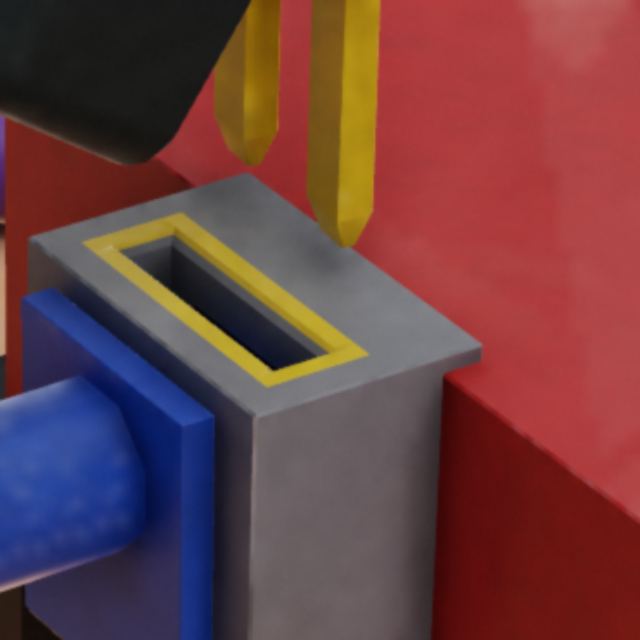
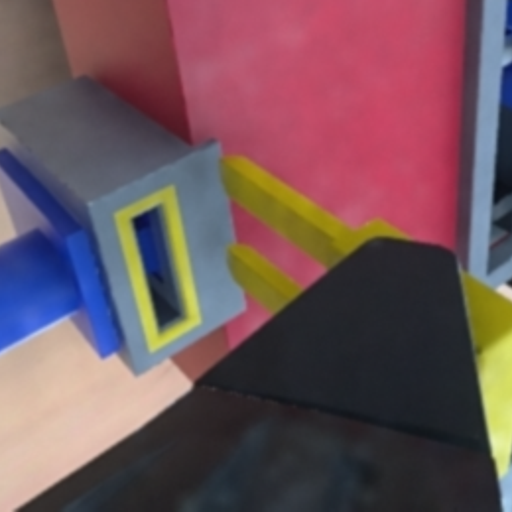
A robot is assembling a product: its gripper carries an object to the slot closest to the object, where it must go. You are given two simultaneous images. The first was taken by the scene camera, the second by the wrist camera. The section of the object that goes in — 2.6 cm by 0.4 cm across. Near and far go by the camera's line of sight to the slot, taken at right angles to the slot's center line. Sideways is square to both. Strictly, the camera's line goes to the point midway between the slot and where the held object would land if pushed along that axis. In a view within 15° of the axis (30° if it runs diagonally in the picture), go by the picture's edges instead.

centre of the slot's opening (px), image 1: (223, 297)
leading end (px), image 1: (291, 197)
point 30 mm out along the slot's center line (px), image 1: (228, 24)
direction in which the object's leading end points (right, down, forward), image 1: [0.01, 0.82, 0.57]
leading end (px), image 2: (225, 212)
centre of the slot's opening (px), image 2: (161, 272)
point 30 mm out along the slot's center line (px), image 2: (259, 365)
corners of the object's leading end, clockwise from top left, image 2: (215, 156), (227, 152), (235, 261), (224, 267)
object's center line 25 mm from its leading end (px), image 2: (314, 279)
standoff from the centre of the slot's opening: 3 mm
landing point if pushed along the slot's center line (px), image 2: (215, 204)
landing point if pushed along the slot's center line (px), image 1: (290, 227)

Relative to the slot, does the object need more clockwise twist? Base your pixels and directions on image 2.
No.

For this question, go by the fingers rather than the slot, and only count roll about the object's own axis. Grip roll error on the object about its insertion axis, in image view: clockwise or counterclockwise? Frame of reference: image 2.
clockwise

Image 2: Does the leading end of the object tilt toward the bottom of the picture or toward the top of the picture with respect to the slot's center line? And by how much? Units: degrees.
0 deg
